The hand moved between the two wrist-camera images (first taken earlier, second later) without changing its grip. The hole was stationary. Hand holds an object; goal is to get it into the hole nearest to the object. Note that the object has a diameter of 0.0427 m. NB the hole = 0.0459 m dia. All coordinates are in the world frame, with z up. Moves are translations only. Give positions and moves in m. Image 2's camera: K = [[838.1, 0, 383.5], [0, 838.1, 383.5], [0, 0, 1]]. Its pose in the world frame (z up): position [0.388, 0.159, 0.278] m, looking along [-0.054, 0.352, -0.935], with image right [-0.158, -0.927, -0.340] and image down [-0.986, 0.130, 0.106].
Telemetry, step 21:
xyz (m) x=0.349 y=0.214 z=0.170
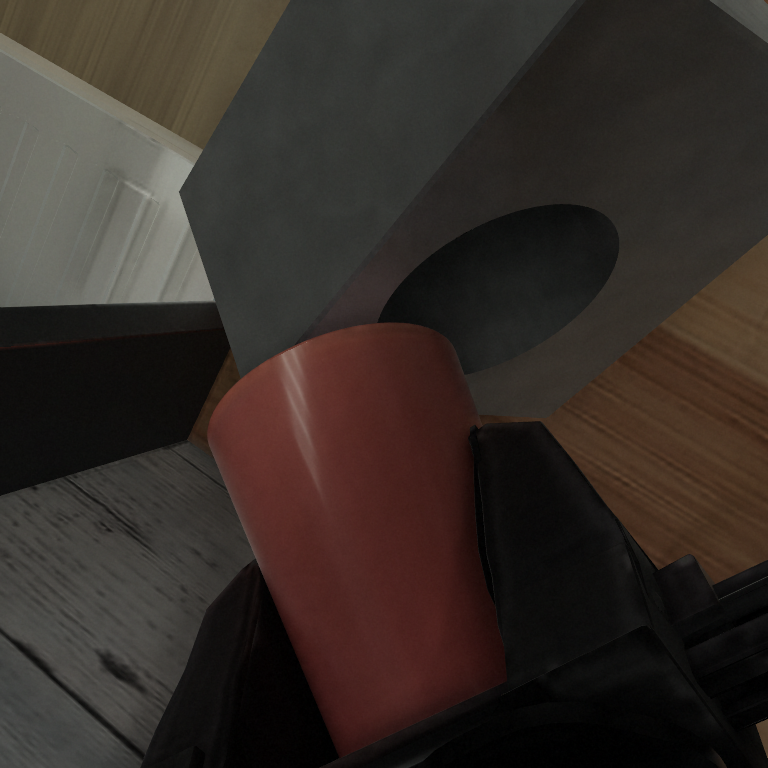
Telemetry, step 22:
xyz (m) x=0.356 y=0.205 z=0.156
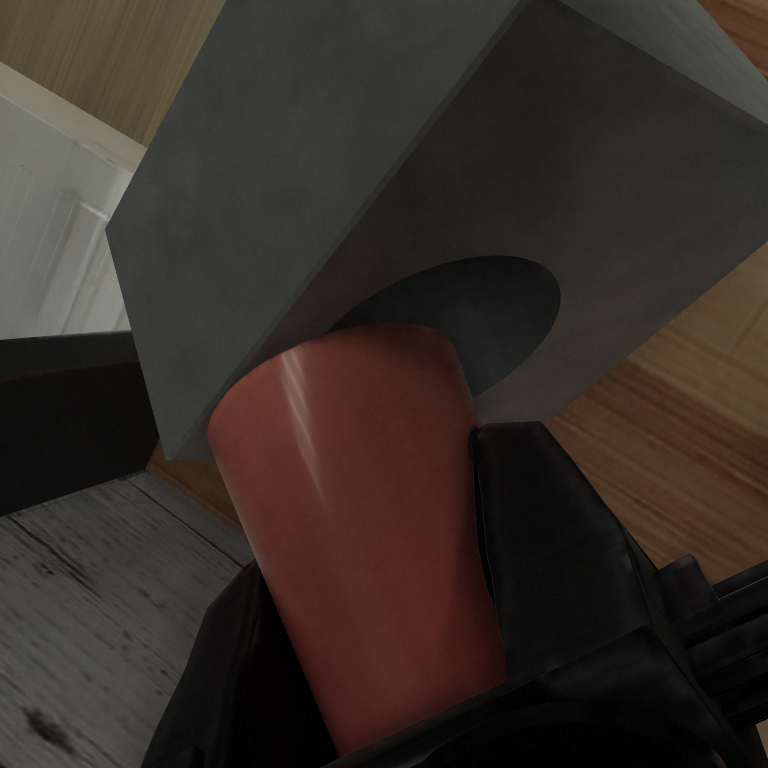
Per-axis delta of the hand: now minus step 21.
x=0.007 y=-0.009 z=-0.014
